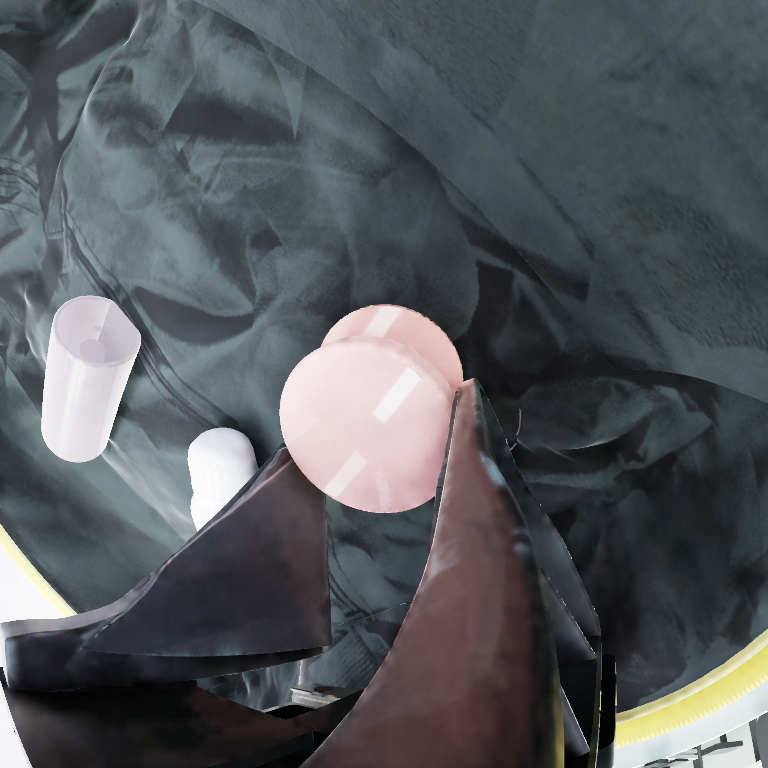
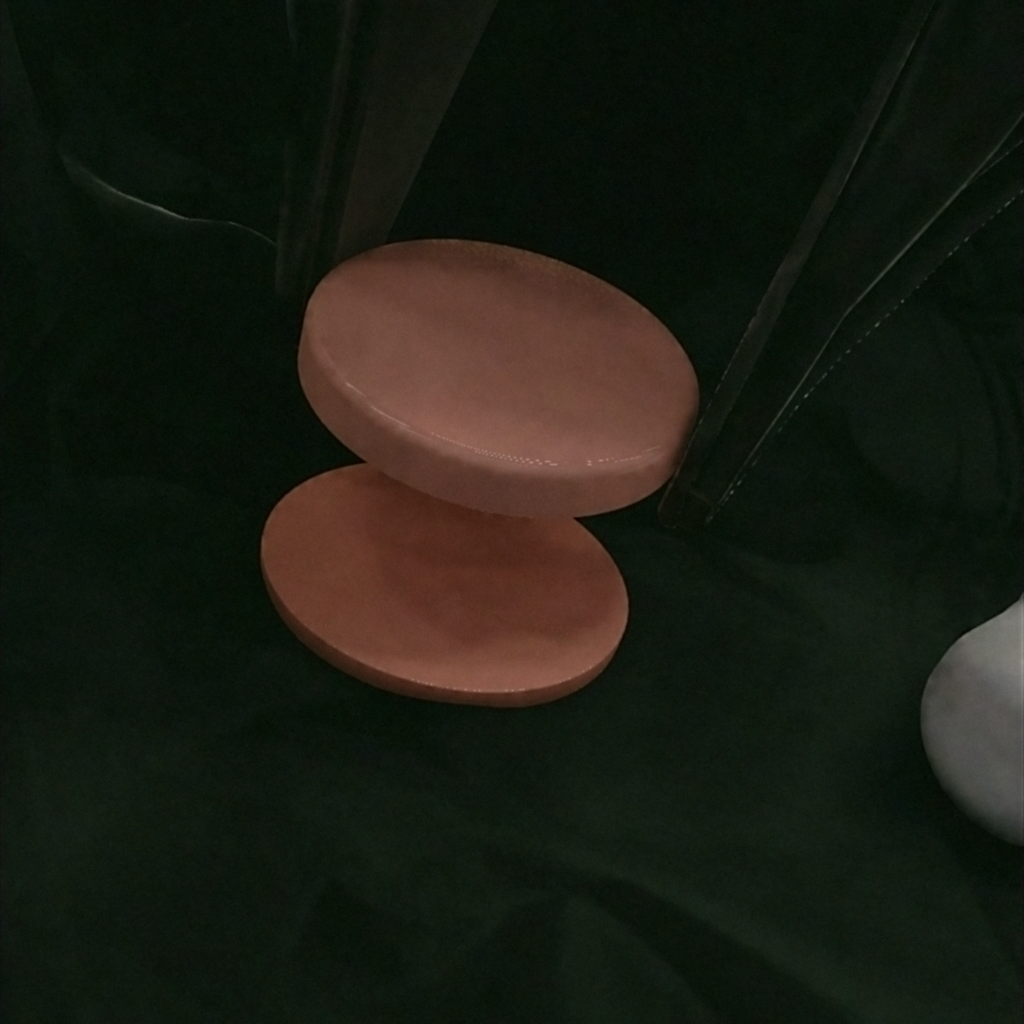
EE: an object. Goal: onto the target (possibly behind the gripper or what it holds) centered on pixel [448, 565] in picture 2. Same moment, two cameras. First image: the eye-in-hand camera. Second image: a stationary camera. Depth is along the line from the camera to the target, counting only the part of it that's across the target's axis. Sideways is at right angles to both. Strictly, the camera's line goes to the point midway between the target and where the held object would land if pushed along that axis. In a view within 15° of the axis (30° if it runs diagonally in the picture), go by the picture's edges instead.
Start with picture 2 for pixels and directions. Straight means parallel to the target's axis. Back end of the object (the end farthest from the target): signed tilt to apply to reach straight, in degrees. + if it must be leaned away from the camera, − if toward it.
5°
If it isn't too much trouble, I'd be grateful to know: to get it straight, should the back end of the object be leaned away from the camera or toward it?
Away
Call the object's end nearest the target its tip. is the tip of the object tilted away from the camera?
yes
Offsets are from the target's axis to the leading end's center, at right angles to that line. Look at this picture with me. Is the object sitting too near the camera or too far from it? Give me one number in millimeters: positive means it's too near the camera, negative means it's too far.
-3.3 mm
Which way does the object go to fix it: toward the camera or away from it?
Toward the camera, 3.3 mm.
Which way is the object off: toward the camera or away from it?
Away from the camera, 3.3 mm.
